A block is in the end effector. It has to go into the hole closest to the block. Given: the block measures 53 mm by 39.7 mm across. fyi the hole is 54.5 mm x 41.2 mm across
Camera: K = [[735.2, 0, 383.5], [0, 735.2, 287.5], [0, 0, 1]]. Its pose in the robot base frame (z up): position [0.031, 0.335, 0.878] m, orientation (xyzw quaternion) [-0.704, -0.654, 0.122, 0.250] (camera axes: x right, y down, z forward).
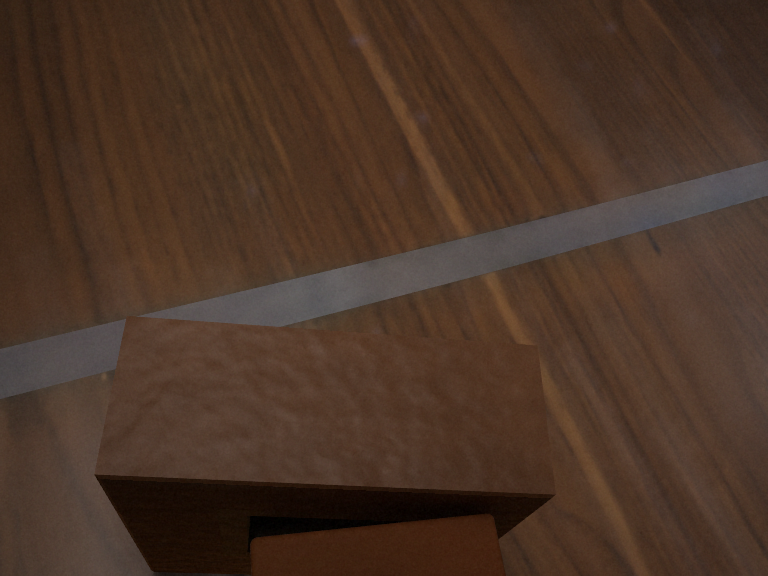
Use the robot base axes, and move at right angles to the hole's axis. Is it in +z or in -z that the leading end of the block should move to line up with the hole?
-z
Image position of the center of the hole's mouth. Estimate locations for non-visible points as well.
(353, 539)
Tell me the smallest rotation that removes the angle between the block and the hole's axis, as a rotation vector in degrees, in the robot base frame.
[0, 1, -8]
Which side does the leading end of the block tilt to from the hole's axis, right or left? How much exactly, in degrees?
left, 8 deg
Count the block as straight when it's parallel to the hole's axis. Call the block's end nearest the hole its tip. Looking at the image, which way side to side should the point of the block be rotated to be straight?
Right
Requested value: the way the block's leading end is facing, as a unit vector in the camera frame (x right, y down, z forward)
[-0.14, -0.85, 0.52]
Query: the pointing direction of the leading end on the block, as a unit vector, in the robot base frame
[-1.00, -0.02, -0.03]
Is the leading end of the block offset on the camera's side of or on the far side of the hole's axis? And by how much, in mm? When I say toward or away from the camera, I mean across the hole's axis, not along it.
camera's side, 18 mm
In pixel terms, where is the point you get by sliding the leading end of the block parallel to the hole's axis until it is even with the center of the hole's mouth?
(364, 523)
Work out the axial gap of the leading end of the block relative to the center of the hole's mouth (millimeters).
5 mm
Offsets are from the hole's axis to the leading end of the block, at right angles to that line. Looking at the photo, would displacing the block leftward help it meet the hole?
Yes
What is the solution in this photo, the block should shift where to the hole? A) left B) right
A
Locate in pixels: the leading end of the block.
(364, 546)
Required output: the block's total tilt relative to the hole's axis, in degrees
8 deg
